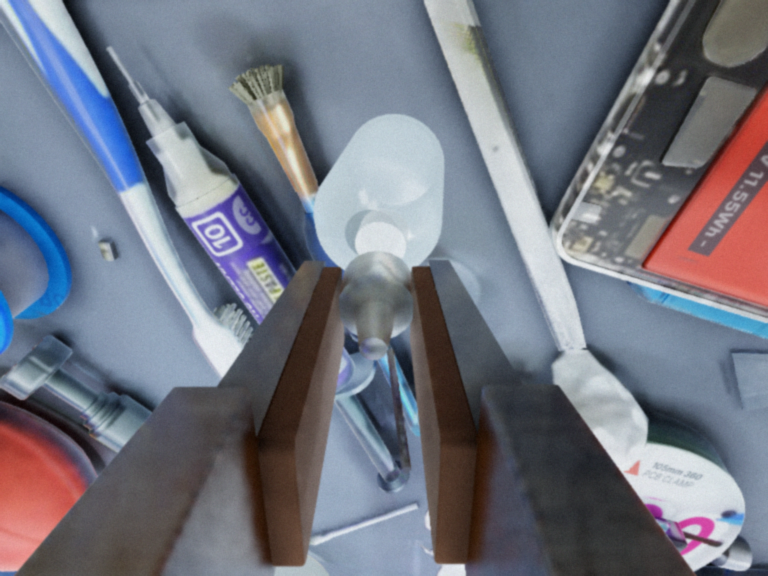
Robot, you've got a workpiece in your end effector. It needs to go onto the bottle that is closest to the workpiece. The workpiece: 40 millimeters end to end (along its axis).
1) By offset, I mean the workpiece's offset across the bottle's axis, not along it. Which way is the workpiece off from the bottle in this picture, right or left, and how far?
Right, 1.1 mm
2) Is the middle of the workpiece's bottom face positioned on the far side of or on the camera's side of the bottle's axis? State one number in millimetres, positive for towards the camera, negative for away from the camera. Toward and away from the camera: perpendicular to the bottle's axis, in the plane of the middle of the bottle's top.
-4.9
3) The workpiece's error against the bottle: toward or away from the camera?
Away
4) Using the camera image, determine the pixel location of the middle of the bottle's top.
[380, 245]
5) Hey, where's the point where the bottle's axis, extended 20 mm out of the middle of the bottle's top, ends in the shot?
[365, 306]
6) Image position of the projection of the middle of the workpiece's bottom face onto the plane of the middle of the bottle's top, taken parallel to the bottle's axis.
[381, 268]
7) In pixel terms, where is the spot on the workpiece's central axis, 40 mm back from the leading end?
[365, 463]
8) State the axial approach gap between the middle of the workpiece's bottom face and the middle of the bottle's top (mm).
5.2 mm
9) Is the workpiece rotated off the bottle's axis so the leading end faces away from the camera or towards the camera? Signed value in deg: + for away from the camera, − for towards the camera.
4
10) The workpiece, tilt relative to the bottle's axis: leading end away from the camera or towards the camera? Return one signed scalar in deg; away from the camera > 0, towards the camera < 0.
4
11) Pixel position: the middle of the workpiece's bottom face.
[377, 282]
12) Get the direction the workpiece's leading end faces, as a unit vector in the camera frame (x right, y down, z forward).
[0.02, -0.50, 0.87]
